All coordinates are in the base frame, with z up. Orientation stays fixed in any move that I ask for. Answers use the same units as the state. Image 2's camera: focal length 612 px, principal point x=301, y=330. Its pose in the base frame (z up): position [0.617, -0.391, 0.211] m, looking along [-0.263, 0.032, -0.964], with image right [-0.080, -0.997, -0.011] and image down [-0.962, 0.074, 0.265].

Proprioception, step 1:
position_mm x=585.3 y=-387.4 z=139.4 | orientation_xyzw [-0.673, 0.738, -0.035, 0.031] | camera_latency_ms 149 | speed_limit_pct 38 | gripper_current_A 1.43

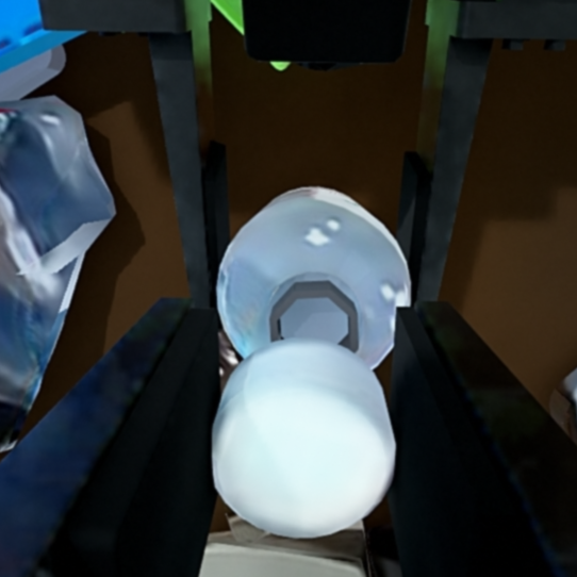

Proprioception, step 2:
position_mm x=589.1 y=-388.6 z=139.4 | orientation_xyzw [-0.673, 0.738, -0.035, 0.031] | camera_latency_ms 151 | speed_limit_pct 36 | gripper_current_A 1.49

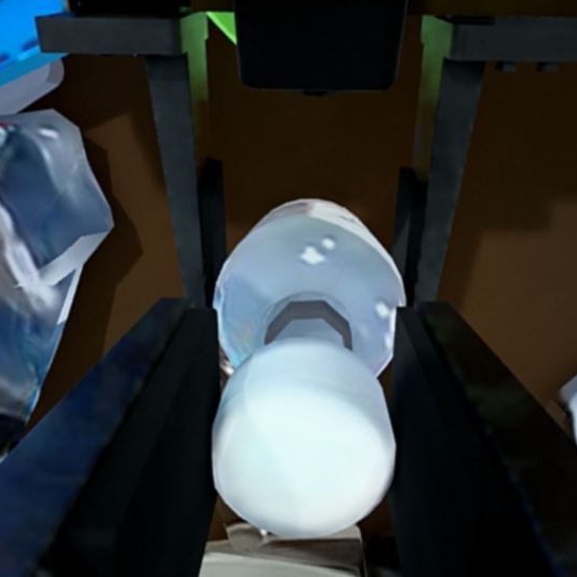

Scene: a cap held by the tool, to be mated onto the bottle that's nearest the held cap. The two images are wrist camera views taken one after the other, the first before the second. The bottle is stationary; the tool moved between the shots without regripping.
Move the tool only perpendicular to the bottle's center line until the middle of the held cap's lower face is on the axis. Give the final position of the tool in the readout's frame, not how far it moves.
x=587.2 y=-389.2 z=139.4
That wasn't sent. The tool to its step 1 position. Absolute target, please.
x=585.3 y=-387.4 z=139.4
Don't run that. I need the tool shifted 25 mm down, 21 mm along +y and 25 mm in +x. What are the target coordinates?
x=614.1 y=-367.6 z=114.4
